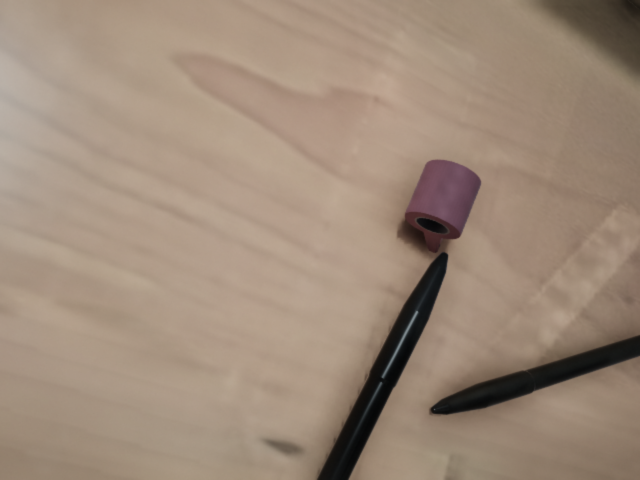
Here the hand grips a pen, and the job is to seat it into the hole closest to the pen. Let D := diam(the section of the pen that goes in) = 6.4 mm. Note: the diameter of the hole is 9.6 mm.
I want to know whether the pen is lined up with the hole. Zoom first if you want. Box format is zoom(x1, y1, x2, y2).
zoom(360, 210, 520, 370)
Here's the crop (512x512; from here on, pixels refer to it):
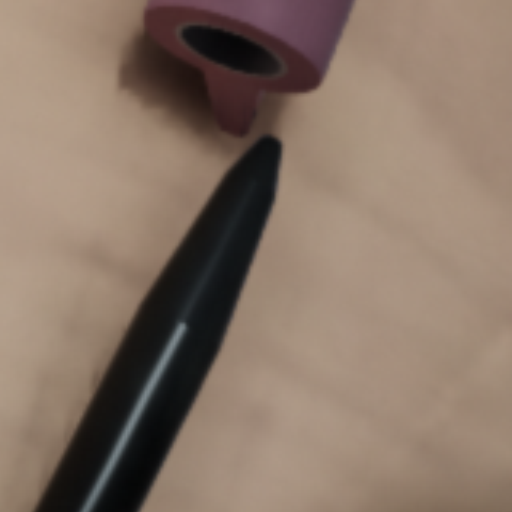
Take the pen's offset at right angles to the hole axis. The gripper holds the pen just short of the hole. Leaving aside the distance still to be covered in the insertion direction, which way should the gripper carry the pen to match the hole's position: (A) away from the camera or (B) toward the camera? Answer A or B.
B
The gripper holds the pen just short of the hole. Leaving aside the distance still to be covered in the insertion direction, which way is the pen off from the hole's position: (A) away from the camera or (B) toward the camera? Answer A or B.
A
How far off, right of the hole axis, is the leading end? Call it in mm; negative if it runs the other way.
7
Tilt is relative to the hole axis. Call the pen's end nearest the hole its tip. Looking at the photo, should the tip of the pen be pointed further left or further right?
It should be pointed further left.
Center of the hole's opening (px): (230, 50)
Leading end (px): (273, 138)
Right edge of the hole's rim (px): (281, 70)
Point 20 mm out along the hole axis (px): (149, 250)
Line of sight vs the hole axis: 71°
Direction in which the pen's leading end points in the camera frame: [0.47, -0.86, 0.19]
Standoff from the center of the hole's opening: 5 mm
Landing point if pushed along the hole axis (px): (291, 91)
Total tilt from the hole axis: 5°
